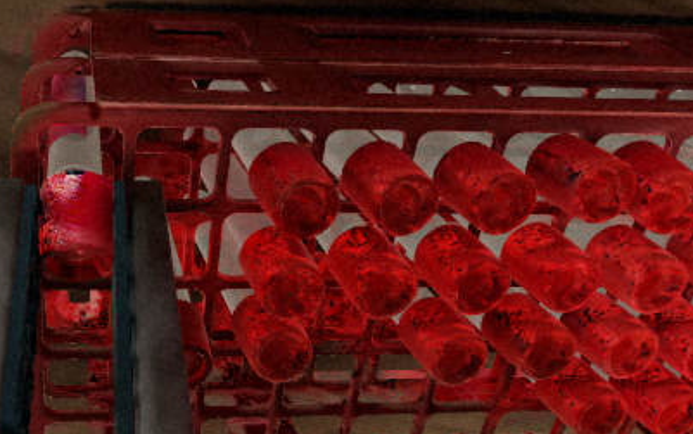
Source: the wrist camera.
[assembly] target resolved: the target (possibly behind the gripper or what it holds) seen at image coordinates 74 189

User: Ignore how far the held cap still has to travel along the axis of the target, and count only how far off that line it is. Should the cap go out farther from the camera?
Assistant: Yes

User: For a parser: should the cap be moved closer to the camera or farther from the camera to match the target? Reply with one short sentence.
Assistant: It should be moved farther from the camera.

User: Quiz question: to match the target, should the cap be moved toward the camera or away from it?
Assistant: Away from it

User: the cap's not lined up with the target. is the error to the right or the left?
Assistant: to the right

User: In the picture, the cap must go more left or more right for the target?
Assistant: More left

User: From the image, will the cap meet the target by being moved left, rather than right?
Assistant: Yes

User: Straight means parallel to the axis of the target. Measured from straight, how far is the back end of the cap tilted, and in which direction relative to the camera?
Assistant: 28°, away from the camera

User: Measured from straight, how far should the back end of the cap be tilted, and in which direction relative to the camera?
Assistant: 28°, toward the camera
